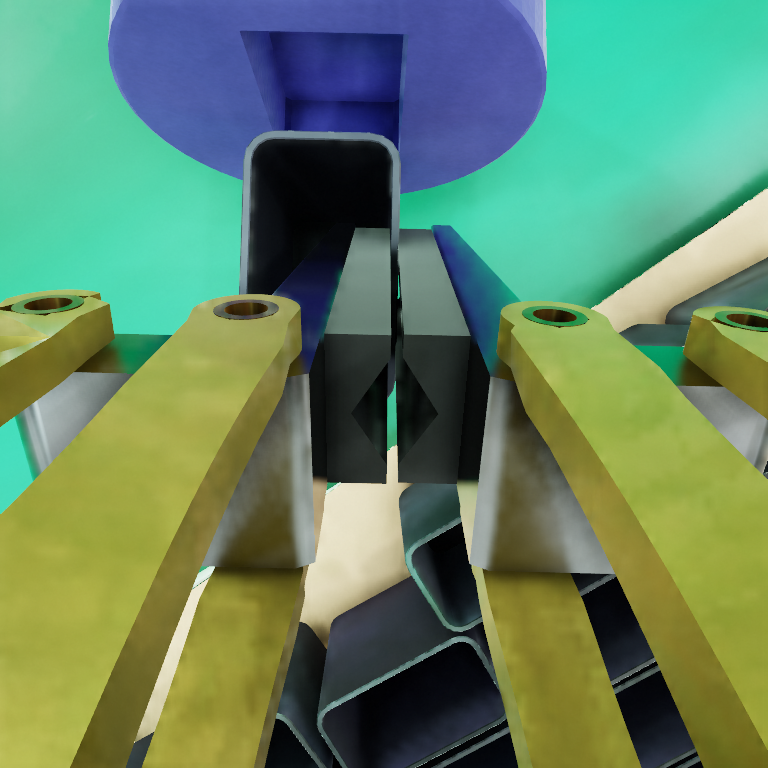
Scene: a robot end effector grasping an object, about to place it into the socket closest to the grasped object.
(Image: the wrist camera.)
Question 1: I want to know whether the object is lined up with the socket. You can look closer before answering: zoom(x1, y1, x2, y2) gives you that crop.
zoom(180, 0, 480, 300)
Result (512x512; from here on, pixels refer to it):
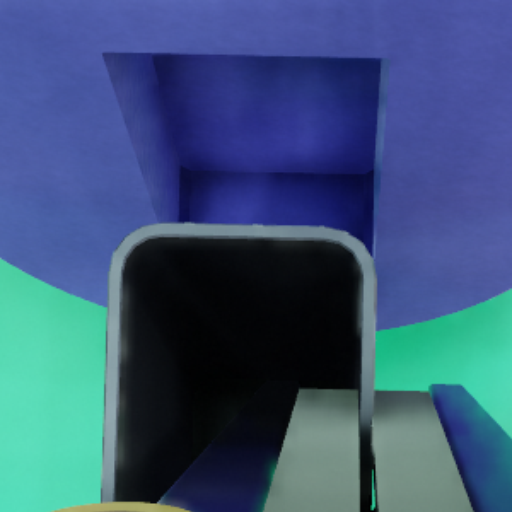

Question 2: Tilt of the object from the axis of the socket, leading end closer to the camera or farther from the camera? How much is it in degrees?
Closer, 4 degrees

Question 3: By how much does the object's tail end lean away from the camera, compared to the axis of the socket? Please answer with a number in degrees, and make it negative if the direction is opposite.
4

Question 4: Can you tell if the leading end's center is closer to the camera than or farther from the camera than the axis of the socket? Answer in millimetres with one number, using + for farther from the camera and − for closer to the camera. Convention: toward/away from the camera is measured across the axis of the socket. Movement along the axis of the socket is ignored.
0.5

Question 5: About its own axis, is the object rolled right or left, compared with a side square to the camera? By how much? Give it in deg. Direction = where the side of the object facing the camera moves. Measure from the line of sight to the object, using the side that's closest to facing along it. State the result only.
Left, 5 degrees

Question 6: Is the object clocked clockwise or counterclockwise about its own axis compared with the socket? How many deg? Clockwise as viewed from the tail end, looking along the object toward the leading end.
0 degrees
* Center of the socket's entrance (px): (263, 192)
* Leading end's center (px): (262, 311)
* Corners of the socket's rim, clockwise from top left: (101, 51), (390, 58), (372, 286), (177, 282)
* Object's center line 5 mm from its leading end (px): (261, 346)
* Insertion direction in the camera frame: [0.01, -0.99, 0.10]
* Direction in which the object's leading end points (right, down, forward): [0.02, -1.00, 0.03]
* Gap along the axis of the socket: 17.2 mm
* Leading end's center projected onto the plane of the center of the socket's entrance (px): (265, 194)
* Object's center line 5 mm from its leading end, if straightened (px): (262, 345)
